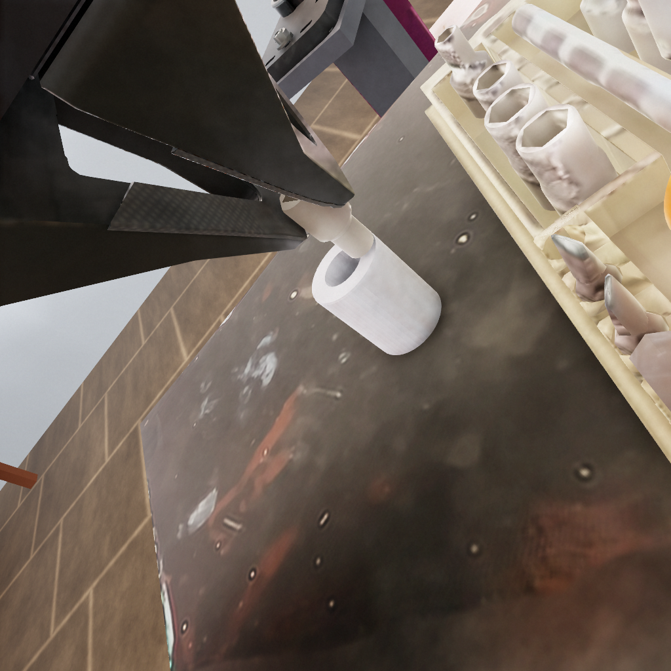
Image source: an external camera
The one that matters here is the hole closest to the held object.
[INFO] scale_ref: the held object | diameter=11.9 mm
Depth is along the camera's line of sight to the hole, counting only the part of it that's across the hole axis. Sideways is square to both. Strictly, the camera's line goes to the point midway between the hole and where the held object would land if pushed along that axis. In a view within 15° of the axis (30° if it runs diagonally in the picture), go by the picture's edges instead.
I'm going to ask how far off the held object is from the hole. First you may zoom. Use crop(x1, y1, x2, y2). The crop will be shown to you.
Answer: crop(250, 170, 400, 320)
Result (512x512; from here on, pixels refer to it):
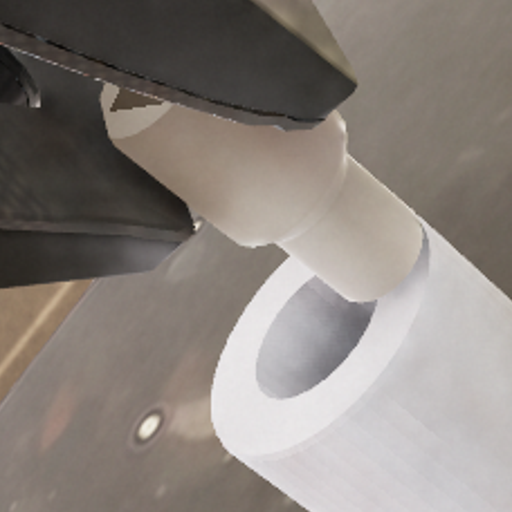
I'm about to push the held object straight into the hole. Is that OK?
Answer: No. Tilt the held object's tail end 6° away from the viewer, pivoting on its leading end. Shift the held object 7.5 mm toward the bottom of the picture and 1.7 mm away from the viewer. Then slide it straight in.
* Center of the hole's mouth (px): (315, 328)
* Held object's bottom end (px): (382, 258)
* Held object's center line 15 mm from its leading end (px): (251, 149)
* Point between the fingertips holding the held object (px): (219, 116)
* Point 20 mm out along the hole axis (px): (130, 176)
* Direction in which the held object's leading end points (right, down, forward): [0.66, 0.41, 0.63]
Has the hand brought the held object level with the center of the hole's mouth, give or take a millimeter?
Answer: Yes
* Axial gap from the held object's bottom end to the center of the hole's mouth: 0.4 mm
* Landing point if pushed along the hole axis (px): (386, 261)
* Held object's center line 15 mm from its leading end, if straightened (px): (248, 139)
